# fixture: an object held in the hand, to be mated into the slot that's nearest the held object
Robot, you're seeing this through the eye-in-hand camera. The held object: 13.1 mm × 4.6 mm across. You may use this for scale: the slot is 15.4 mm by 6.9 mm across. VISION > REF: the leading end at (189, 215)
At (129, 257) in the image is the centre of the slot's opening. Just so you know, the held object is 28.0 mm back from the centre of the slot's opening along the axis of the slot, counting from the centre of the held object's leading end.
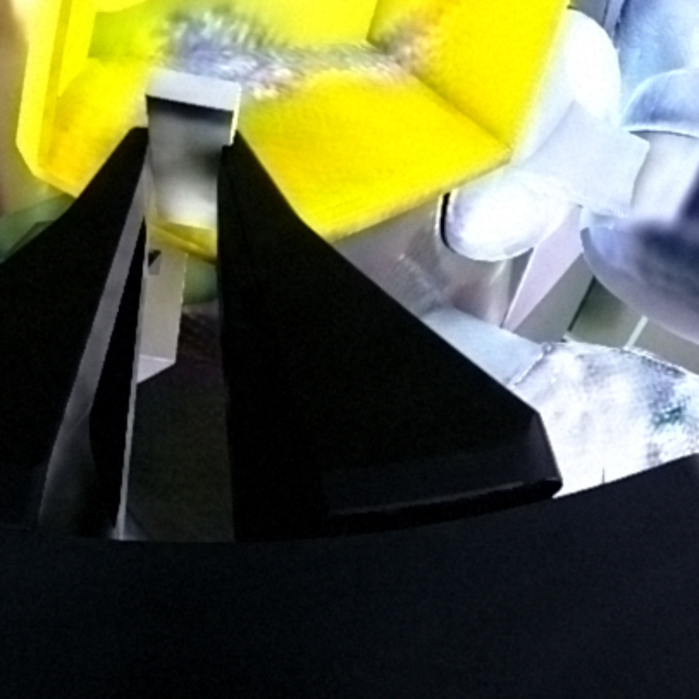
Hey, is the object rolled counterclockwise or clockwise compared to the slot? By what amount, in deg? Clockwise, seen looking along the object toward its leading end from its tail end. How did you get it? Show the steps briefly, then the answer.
Across its leading end, its midline runs from (158, 209) to (220, 221)
Matched to the slot, that would run from (158, 211) to (220, 218)
So it's rolled about 5° clockwise
Final answer: 5° clockwise
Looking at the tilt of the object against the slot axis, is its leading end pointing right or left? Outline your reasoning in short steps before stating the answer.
Leading end at (189, 215)
50 mm back along its center line: (193, 105)
If it were straight, that would be at (279, 98)
The difference has a component of 83.8 px left
At about 6.47 px/mm, that's 83.8 / 6.47 = 13.0 mm
Its tail end leans asin(13.0 / 50) = 15° that way, so its leading end points right
Final answer: Right
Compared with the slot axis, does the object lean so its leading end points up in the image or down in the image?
Up
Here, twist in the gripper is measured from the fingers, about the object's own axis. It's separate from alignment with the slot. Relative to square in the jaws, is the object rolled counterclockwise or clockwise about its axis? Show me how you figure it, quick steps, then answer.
Across its leading end, its midline runs from (158, 209) to (220, 221)
Square in the fingers, that would run from (158, 214) to (220, 215)
So it's rolled about 10° clockwise
Final answer: Clockwise
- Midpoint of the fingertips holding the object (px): (184, 154)
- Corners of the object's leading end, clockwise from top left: (161, 199), (221, 211), (218, 231), (156, 219)
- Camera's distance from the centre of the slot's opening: 17.1 cm
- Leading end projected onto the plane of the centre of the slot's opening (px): (157, 254)
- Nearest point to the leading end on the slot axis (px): (156, 218)
